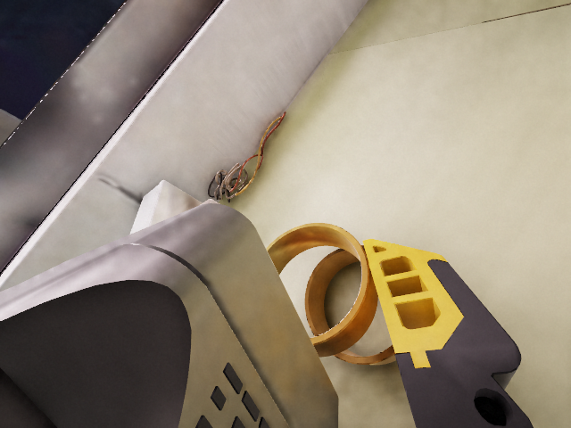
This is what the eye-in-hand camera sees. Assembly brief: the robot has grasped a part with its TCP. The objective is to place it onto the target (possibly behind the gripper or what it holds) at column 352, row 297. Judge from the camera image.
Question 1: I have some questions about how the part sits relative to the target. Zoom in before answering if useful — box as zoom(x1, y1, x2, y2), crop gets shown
zoom(250, 148, 530, 428)
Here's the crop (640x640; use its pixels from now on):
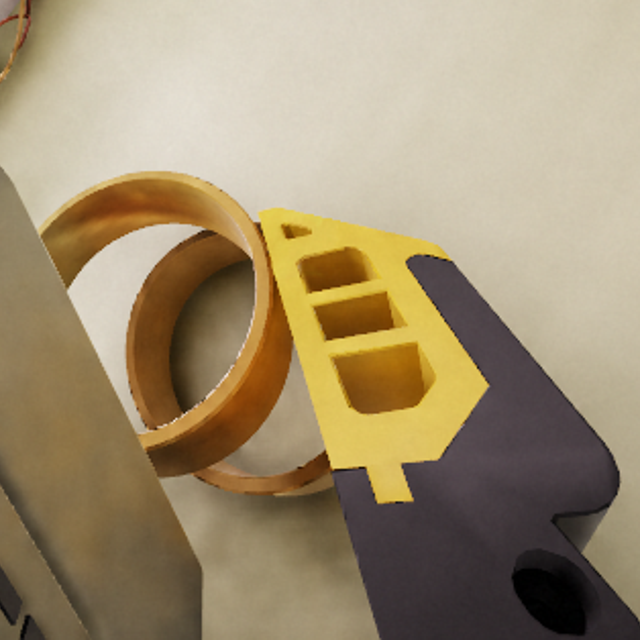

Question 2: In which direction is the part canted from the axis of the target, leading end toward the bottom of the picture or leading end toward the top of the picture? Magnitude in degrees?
Down, 11°

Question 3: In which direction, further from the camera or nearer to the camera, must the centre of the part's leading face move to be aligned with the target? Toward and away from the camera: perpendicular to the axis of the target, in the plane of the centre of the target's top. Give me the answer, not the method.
Nearer

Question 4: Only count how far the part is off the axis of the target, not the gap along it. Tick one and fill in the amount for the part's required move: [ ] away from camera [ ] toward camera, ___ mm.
Toward camera, 16 mm

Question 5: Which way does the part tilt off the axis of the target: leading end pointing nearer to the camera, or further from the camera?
Further

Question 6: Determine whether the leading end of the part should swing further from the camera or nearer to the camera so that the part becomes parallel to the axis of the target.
Nearer
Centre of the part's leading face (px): (155, 326)
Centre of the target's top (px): (234, 341)
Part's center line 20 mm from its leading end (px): (125, 294)
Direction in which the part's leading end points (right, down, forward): [0.45, 0.60, 0.66]
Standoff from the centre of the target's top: 10 mm
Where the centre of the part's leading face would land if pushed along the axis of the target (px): (173, 335)
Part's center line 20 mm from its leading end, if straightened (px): (115, 307)
